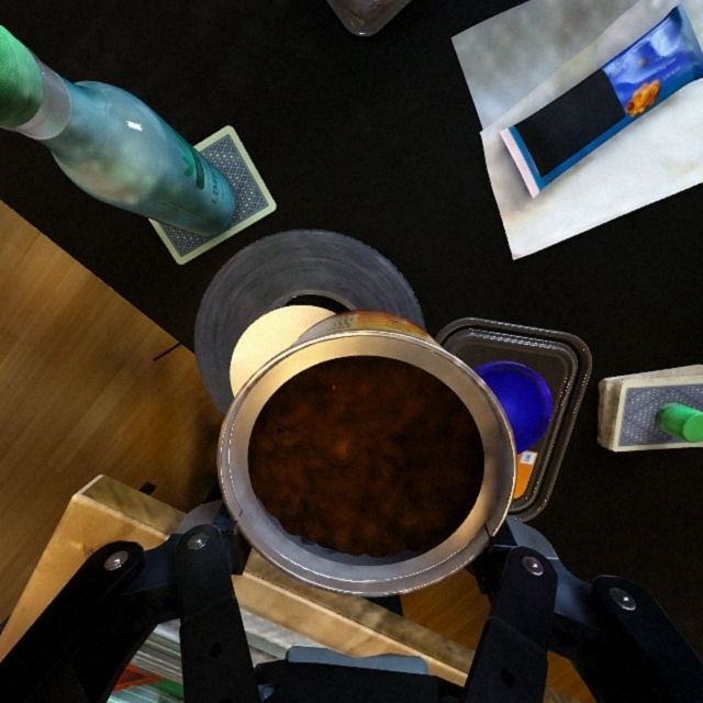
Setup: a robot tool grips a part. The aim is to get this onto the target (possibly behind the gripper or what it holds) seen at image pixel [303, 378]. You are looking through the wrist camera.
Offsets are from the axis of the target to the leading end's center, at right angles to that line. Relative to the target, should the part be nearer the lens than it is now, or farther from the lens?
Nearer
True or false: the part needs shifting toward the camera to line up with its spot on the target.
True
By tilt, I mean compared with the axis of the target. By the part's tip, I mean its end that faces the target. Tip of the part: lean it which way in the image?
Left
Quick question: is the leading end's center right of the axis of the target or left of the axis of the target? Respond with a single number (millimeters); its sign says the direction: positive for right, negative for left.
30
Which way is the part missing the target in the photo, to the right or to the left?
It's missing it to the right.
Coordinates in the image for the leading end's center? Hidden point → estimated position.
x=364, y=398
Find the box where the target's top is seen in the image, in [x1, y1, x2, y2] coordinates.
[229, 304, 376, 445]
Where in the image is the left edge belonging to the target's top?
x=229, y=373
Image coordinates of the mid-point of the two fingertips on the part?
x=363, y=456
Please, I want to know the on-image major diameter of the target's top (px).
147
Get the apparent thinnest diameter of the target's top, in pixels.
139
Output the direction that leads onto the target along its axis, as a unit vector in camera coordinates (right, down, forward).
[-0.03, -0.21, 0.98]
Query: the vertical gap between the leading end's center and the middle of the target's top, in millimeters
7
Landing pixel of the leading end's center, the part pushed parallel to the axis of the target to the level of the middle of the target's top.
x=363, y=393
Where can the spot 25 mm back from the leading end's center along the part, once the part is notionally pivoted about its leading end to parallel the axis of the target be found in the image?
x=369, y=421
